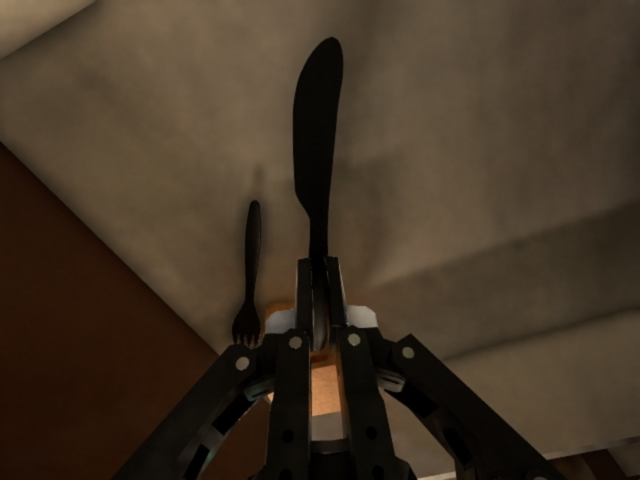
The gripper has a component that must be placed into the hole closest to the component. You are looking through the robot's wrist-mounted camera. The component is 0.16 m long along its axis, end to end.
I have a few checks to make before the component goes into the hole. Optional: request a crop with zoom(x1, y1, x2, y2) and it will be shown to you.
zoom(270, 290, 370, 390)
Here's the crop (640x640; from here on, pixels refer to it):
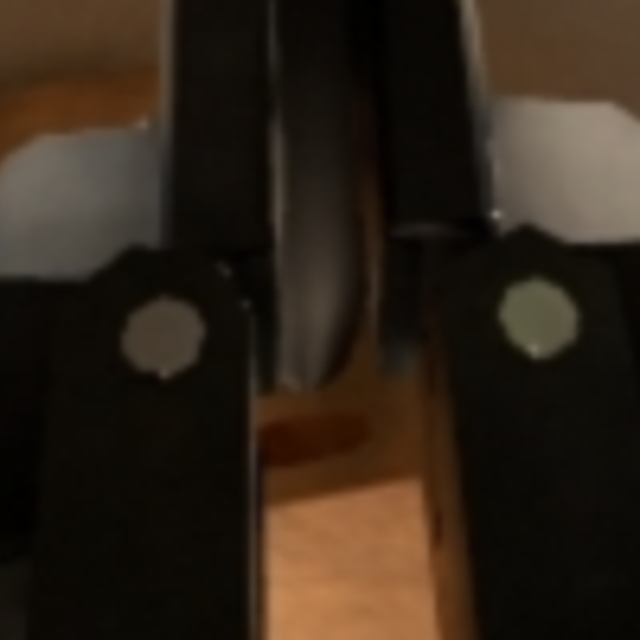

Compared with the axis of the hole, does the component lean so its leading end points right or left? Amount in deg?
left, 12°

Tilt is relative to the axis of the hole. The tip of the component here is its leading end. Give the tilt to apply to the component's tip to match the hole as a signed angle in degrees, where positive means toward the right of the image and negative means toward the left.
+12°

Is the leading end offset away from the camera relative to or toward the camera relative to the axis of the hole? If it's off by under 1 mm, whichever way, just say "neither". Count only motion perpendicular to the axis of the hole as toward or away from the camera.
away

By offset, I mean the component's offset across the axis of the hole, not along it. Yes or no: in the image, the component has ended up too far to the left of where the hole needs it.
No

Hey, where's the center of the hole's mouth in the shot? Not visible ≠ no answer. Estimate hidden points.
x=291, y=441

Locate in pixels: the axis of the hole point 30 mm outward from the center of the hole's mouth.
x=215, y=240

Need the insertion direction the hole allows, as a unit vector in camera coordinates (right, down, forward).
[0.22, 0.81, 0.55]

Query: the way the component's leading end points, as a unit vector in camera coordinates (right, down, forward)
[0.00, 0.83, 0.56]

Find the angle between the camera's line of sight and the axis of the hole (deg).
36°

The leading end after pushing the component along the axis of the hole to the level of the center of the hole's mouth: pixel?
x=313, y=406

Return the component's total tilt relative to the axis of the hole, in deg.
13°
